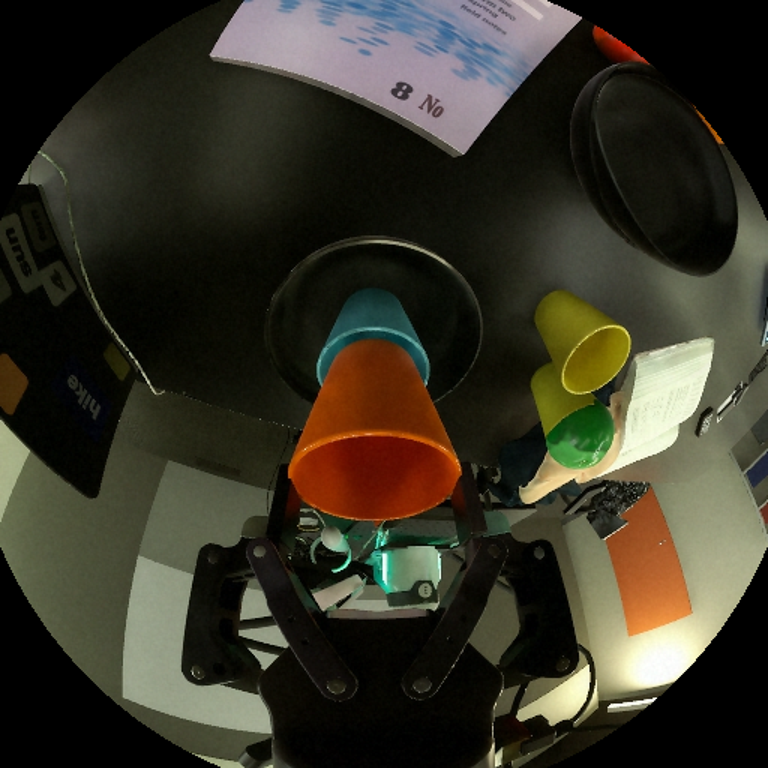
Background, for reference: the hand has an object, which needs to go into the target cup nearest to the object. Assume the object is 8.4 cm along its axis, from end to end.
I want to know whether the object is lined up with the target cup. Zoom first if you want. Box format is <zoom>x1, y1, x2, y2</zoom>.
<zoom>240, 310, 520, 590</zoom>
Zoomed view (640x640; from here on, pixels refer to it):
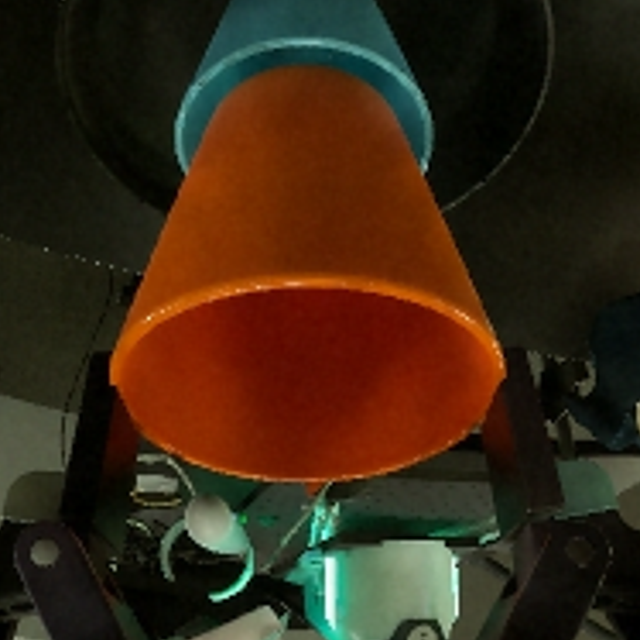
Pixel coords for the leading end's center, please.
(303, 144)
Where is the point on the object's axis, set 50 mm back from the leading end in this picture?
(305, 278)
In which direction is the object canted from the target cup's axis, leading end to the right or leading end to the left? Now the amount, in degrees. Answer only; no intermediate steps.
0°
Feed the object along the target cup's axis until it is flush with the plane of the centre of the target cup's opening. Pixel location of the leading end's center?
(303, 130)
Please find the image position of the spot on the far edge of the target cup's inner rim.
(305, 230)
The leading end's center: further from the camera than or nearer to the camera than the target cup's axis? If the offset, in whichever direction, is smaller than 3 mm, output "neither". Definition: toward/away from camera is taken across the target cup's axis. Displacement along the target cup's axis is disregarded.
nearer
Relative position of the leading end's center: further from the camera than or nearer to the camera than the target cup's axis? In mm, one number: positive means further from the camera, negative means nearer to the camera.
-7.6
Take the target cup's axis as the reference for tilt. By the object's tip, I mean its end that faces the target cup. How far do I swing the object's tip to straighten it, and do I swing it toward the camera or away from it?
4°, toward the camera
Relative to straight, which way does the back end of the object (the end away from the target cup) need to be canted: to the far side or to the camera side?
Far side
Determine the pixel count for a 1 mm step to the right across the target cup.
3.3
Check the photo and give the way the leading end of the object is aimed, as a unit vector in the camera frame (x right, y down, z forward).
[-0.04, -0.64, 0.77]
